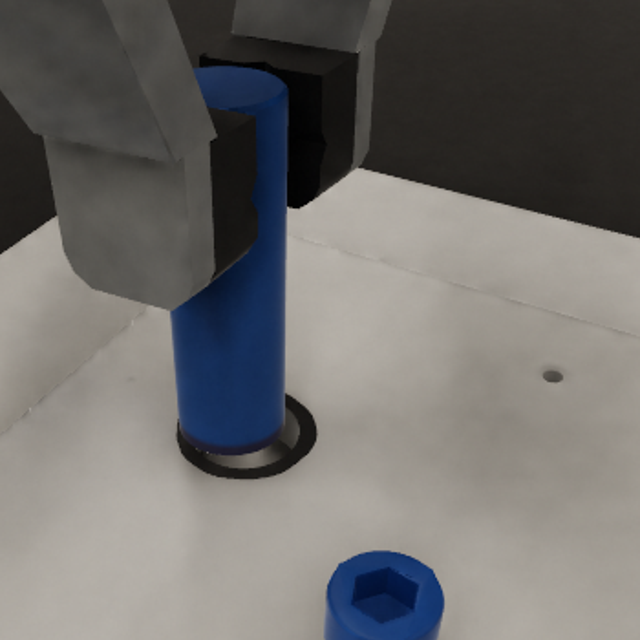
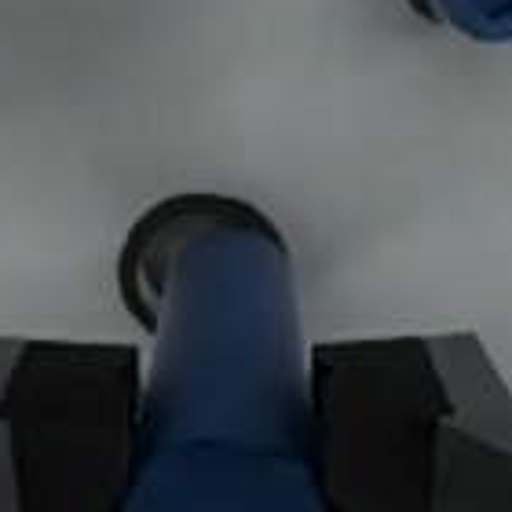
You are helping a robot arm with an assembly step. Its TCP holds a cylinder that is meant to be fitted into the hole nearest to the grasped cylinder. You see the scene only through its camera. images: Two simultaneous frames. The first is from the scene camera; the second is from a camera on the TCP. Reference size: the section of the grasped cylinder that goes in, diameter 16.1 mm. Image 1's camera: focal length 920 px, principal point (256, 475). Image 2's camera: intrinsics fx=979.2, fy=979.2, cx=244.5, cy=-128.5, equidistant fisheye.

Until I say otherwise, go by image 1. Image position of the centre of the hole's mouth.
(244, 430)

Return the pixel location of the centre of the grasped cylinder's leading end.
(231, 424)

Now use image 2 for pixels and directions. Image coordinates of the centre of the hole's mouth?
(205, 275)

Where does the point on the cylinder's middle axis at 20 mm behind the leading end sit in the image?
(229, 355)

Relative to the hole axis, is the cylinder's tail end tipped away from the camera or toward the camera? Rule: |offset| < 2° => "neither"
neither

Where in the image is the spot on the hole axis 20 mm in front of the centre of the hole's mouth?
(211, 336)

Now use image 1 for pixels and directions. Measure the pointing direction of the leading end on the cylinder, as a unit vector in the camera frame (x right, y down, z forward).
[0.00, 0.76, 0.65]

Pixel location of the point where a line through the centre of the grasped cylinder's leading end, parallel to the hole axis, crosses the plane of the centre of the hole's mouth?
(232, 441)

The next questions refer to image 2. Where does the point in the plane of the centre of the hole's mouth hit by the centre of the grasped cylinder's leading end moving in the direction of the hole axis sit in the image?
(229, 276)

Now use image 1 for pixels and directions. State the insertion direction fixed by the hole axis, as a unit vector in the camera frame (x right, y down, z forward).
[0.02, 0.71, 0.71]

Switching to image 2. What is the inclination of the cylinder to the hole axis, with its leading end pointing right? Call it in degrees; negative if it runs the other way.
4

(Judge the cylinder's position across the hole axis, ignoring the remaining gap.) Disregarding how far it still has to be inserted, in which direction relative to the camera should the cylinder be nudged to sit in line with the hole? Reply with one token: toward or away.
toward

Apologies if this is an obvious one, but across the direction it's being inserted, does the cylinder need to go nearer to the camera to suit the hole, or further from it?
nearer

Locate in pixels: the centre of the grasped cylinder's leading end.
(231, 286)

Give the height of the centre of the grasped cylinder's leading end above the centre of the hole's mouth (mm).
3 mm

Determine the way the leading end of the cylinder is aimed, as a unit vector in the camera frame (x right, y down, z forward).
[0.00, 0.04, 1.00]

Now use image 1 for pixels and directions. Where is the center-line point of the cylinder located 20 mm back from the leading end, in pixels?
(229, 310)

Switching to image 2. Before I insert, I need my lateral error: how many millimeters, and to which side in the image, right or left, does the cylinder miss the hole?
3 mm, right

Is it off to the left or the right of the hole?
right
